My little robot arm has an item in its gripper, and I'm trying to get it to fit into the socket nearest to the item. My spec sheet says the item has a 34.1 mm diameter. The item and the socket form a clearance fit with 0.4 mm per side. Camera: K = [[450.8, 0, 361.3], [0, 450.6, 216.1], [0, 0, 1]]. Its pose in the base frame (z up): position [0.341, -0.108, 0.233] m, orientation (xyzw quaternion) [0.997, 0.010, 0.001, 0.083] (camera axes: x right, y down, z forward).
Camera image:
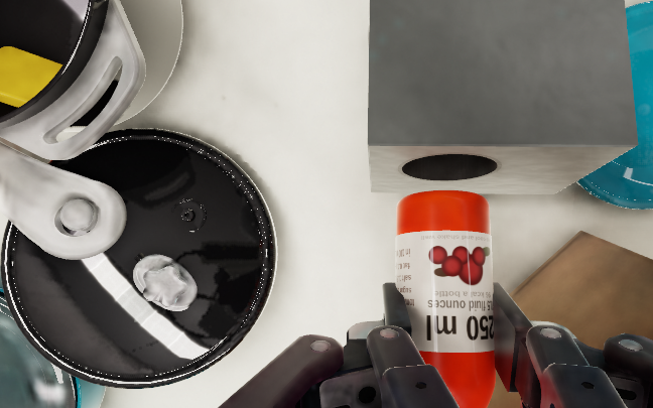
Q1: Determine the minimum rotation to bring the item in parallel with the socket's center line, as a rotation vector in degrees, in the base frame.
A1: [0, 0, 0]
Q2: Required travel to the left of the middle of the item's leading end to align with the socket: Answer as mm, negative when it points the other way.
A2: -3
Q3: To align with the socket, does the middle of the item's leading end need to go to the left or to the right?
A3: right
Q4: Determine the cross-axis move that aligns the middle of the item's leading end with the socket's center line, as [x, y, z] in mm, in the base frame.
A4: [2.6, 0.2, 0.5]
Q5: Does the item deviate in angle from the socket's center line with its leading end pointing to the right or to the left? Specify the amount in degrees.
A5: left, 0.2°
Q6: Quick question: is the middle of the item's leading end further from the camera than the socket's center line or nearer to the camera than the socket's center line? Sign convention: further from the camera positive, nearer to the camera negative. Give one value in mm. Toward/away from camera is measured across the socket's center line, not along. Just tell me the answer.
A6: 0
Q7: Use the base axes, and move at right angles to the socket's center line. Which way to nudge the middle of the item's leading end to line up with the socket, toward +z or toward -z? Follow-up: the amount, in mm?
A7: +z, 1 mm
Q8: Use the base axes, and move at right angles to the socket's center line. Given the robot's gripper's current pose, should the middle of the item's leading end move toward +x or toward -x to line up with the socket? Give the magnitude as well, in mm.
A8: +x, 3 mm
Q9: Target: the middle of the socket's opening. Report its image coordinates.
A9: (448, 168)
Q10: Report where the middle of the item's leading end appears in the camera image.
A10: (441, 198)
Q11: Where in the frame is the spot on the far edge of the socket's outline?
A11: (448, 180)
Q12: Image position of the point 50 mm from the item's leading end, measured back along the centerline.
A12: (444, 337)
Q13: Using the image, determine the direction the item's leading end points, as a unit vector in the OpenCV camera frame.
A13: [0.01, -0.98, 0.18]
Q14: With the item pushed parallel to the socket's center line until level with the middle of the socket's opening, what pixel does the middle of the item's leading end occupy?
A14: (441, 169)
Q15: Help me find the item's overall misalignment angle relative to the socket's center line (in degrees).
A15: 0.2°
